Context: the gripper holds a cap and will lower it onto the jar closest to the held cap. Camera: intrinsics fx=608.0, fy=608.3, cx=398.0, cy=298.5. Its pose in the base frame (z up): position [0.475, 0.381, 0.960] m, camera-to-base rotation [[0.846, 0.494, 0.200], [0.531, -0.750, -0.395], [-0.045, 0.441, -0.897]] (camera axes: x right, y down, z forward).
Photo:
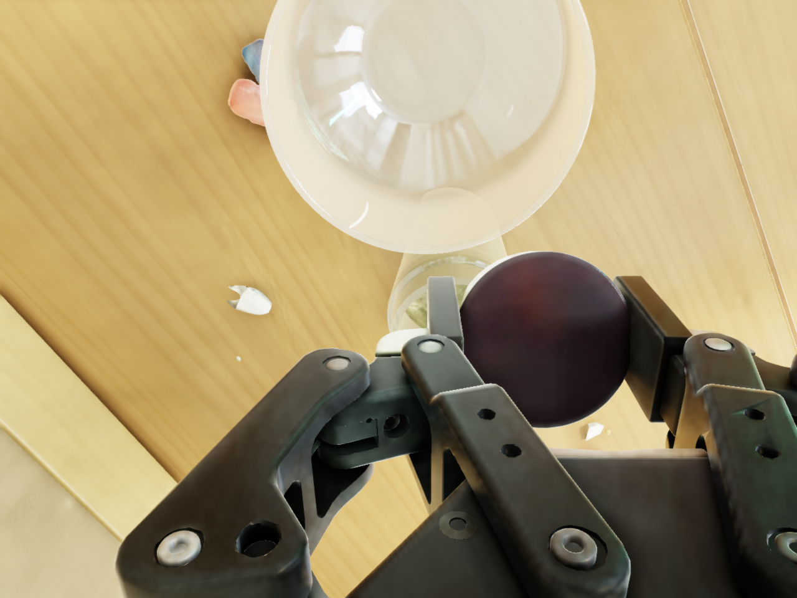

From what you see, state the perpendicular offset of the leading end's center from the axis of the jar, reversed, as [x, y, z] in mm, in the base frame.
[-12.4, -17.7, 0.0]

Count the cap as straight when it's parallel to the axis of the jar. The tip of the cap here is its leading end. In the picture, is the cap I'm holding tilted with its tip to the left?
Yes

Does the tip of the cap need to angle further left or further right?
Further right

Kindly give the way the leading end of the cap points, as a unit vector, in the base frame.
[0.19, -0.32, -0.93]

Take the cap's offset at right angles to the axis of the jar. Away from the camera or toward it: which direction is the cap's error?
Toward the camera.

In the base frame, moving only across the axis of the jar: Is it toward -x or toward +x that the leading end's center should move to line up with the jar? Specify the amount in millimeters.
12.4 mm -x

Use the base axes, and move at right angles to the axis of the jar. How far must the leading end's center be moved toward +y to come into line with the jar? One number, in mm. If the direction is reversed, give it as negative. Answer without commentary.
-17.7

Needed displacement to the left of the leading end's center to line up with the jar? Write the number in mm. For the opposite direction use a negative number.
21.3

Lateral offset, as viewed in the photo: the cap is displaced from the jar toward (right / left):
Right

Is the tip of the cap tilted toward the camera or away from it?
away

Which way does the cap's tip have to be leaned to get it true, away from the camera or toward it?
Toward

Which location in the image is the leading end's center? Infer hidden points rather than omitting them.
(535, 334)

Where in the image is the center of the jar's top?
(456, 337)

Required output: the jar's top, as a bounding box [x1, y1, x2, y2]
[390, 277, 522, 392]

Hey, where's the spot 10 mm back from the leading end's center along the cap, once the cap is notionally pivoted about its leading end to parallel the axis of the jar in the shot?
(541, 354)

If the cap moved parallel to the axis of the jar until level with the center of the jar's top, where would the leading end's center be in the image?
(528, 313)
